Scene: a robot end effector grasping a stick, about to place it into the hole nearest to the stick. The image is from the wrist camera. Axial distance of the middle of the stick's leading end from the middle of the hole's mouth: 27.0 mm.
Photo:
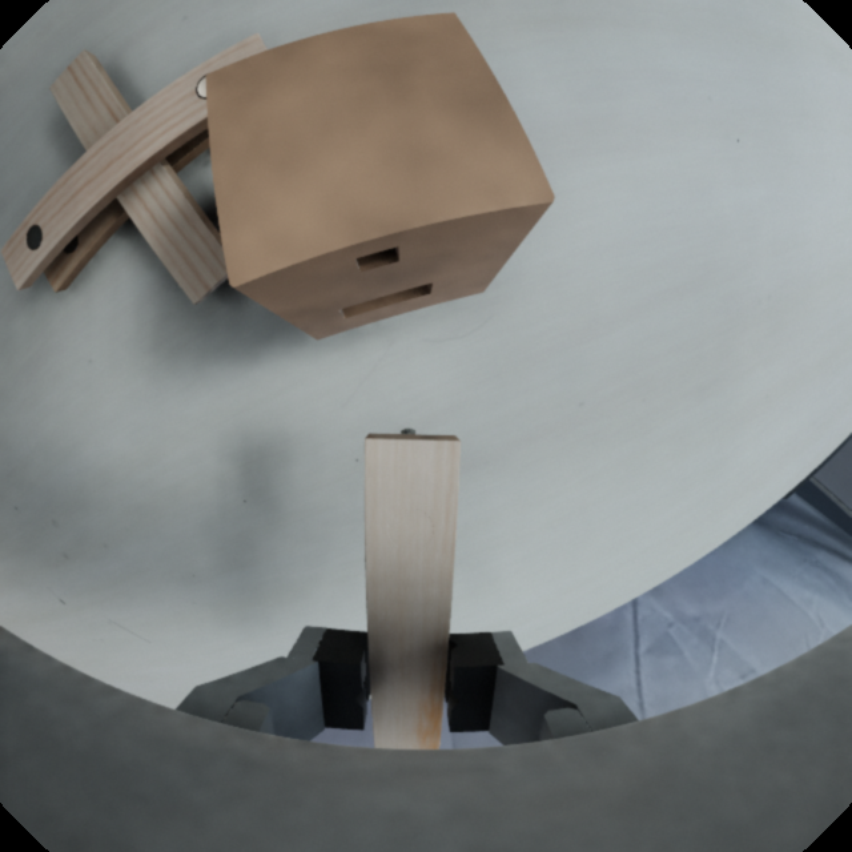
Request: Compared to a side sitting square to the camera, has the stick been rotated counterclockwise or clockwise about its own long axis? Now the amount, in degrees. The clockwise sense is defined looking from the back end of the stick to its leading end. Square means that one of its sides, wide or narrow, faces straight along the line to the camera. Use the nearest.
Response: 1° clockwise
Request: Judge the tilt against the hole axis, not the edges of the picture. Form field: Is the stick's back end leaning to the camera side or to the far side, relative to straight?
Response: The back end leans 2° to the far side.
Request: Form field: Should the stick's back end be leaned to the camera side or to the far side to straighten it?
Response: The back end should be leaned 2° to the camera side.
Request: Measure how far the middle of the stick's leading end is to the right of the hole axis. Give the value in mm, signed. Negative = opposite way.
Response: -3
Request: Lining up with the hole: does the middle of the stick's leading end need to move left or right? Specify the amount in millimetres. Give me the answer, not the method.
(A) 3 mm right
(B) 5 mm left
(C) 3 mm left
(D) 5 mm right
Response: A
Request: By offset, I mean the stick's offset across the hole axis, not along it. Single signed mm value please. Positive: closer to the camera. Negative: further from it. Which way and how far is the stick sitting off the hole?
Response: 3
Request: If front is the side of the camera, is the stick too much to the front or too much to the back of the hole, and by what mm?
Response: Too much to the front, 3 mm.
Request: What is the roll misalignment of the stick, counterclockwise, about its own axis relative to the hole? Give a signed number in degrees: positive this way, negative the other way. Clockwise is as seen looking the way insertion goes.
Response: 0
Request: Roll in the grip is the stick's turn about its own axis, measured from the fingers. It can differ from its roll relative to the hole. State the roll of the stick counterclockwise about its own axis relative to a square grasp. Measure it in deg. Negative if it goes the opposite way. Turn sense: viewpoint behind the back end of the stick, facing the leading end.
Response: -1
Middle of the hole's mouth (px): [386, 301]
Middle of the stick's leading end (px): [412, 436]
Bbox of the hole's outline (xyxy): [338, 282, 433, 318]
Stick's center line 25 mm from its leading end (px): [409, 557]
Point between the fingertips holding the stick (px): [408, 655]
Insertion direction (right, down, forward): [-0.28, -0.95, -0.09]
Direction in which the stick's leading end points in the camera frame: [0.04, -0.99, -0.11]
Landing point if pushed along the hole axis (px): [372, 301]
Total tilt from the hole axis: 19°
